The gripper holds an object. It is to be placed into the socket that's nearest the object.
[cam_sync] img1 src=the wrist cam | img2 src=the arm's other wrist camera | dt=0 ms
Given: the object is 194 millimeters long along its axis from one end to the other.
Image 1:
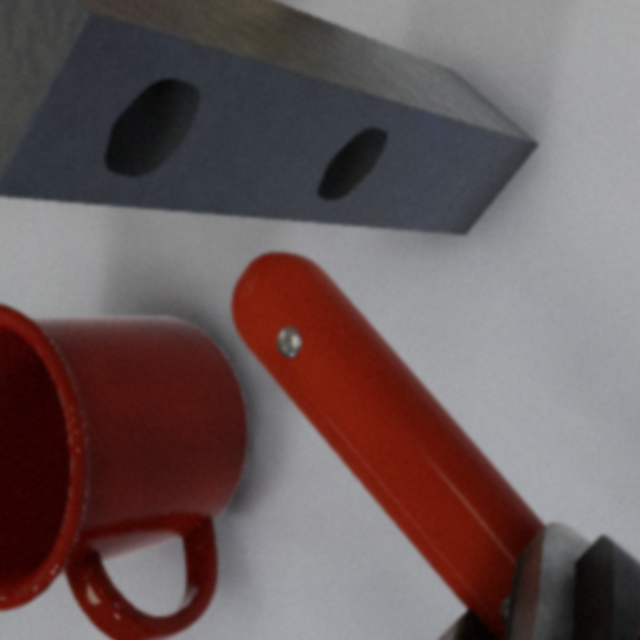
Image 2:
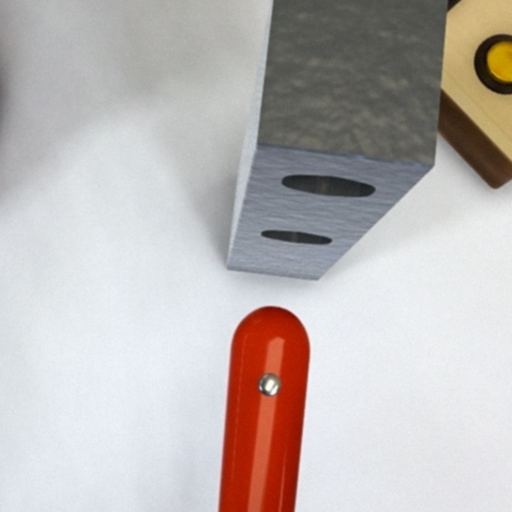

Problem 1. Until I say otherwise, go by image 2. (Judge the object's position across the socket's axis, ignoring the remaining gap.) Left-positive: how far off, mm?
9 mm
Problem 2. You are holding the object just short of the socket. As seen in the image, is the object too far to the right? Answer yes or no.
No
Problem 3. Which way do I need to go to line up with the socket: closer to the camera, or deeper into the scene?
Closer to the camera.
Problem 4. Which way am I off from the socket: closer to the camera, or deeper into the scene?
Deeper into the scene.
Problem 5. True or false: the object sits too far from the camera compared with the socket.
True
